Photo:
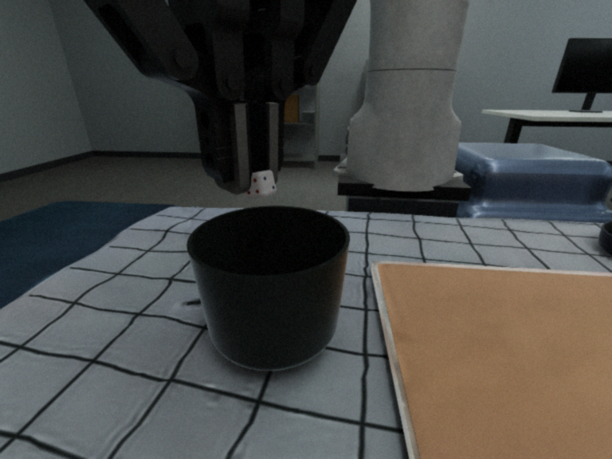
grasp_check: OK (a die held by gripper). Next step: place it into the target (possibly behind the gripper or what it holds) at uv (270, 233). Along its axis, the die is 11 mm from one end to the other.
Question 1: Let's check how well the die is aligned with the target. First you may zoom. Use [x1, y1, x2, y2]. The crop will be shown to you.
[130, 140, 420, 430]
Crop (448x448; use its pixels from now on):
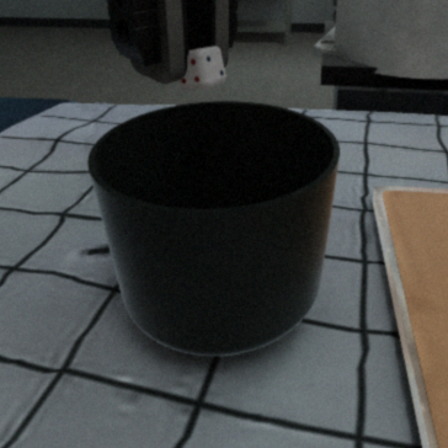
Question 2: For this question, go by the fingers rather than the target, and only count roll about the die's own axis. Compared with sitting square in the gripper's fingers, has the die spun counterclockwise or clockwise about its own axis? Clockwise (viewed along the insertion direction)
counterclockwise
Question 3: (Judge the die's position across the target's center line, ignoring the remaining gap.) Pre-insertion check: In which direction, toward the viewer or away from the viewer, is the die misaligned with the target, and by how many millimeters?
Away from the viewer, 3 mm
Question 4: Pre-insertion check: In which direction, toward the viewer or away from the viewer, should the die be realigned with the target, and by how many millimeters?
Toward the viewer, 3 mm
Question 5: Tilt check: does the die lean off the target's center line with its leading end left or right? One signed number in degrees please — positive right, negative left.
9
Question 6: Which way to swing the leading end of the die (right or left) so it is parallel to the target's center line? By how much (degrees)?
9° left
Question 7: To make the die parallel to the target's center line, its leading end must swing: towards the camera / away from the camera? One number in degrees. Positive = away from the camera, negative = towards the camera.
12
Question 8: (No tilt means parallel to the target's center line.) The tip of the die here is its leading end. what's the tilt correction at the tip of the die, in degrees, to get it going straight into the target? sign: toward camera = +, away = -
-12°
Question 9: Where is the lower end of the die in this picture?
x=204, y=86
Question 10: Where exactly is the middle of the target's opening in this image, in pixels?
x=217, y=143
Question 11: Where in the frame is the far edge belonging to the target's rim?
x=214, y=103
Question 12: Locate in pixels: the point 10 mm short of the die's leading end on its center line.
x=196, y=53
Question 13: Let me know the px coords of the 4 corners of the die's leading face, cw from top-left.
x=178, y=92, x=200, y=85, x=229, y=81, x=208, y=89
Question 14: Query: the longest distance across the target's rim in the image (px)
238
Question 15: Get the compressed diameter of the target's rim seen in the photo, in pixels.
105
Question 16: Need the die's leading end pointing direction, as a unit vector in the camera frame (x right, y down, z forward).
[0.18, 0.96, 0.24]
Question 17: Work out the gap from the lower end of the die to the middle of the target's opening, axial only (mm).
18
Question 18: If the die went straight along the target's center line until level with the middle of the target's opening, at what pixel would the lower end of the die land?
x=207, y=140
